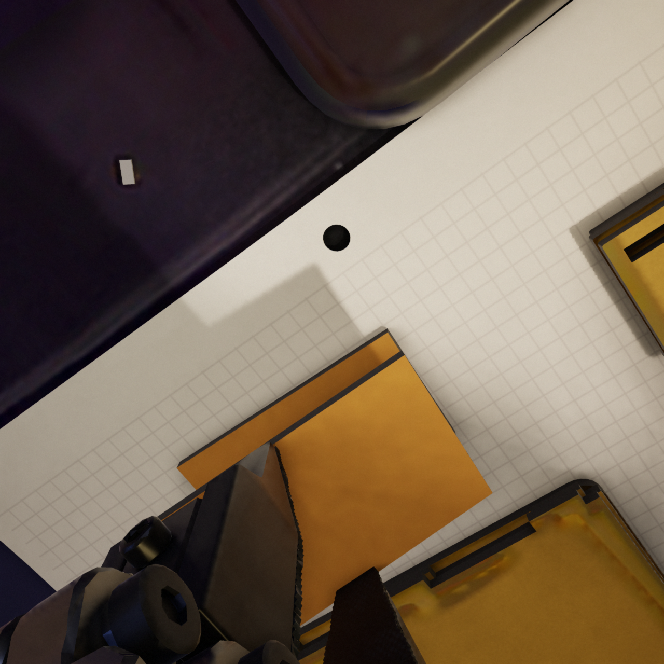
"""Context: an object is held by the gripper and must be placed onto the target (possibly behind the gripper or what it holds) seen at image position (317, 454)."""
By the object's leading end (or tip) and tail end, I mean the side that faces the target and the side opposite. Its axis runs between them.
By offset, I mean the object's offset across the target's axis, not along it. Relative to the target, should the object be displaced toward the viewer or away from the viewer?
Away from the viewer

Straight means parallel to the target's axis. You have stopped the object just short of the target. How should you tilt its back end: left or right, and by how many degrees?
Left, 6.3°

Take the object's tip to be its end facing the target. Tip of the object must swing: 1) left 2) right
2

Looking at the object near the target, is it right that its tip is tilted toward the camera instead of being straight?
No
